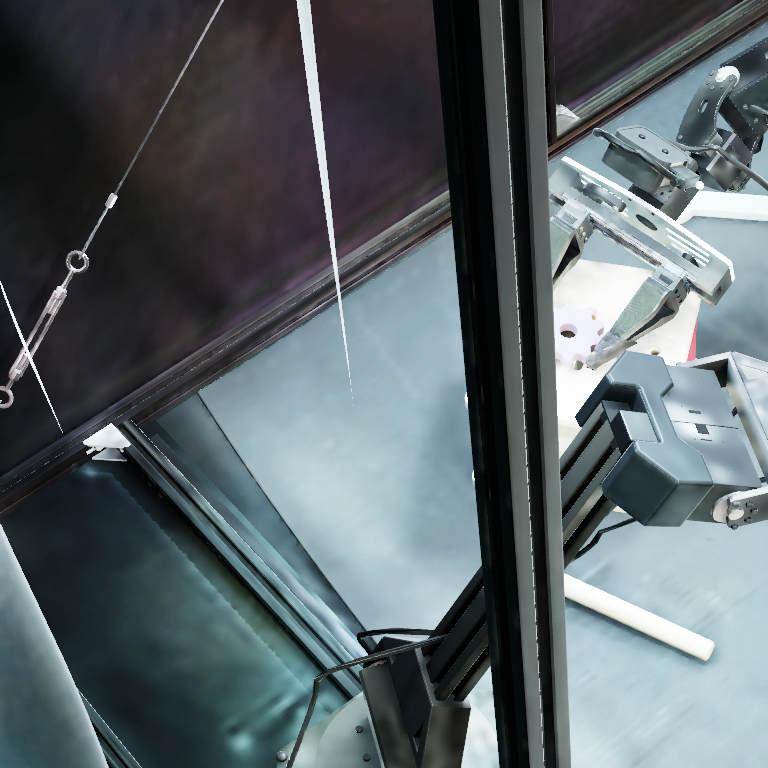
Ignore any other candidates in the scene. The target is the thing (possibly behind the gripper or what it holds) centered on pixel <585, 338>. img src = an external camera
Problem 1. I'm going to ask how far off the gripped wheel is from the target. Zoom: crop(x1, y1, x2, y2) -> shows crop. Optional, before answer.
crop(320, 160, 750, 590)
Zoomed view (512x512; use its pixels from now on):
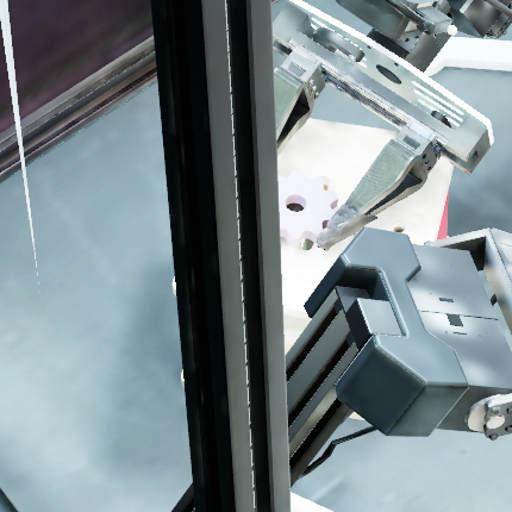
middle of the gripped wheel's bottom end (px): (294, 211)
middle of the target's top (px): (316, 213)
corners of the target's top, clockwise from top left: (225, 104), (458, 139), (413, 328), (169, 289)
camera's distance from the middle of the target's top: 181.0 cm
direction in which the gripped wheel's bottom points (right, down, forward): [-0.03, 0.58, 0.81]
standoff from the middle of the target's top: 9.9 mm
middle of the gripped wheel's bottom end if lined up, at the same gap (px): (316, 203)
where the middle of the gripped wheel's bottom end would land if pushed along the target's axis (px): (294, 221)
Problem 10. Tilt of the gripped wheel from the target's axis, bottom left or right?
left
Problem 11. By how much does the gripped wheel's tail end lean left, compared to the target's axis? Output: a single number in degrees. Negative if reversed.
-6
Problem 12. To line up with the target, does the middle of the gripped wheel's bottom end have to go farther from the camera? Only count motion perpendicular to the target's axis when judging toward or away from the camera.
yes
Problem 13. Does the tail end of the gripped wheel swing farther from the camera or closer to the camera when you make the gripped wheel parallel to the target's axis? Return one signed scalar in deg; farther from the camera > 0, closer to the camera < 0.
2
